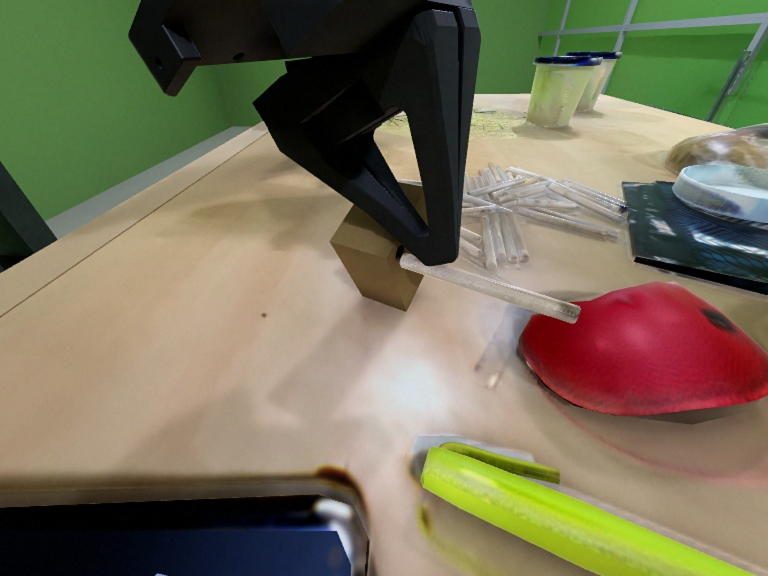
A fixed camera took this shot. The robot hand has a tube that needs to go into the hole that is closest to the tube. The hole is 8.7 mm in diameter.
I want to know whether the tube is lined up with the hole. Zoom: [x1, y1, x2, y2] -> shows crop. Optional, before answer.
[370, 210, 470, 310]
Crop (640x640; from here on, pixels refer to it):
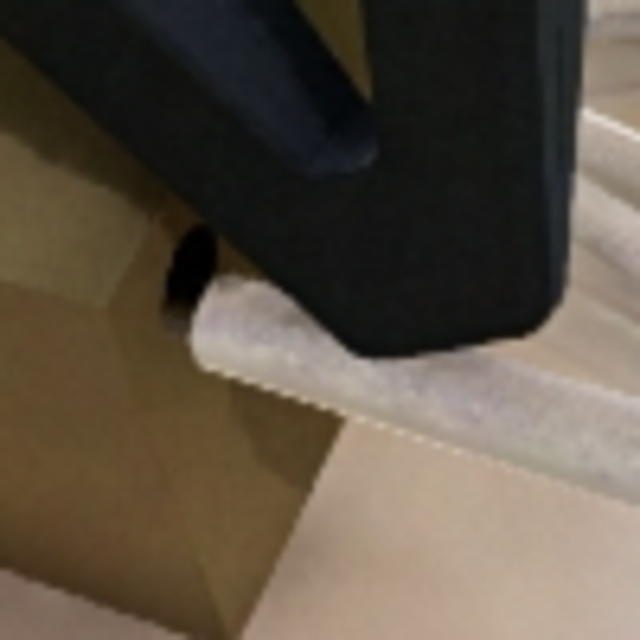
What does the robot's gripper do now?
Shift the tube 2.2 mm toward the top of the picture and 1.4 mm further from the camera. Then guide it straight in.
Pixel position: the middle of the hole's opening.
[189, 280]
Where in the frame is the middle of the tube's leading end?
[209, 318]
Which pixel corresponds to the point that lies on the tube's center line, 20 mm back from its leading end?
[473, 402]
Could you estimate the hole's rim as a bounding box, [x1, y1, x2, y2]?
[162, 222, 216, 337]
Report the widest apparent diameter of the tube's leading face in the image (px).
95
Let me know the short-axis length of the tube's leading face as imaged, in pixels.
34
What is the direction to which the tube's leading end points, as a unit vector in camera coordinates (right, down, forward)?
[-0.87, -0.32, 0.38]
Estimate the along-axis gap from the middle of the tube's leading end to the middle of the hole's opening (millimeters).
2.8
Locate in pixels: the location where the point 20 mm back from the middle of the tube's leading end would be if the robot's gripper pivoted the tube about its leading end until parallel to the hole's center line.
[475, 396]
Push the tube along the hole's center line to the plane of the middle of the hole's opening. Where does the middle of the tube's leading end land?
[174, 307]
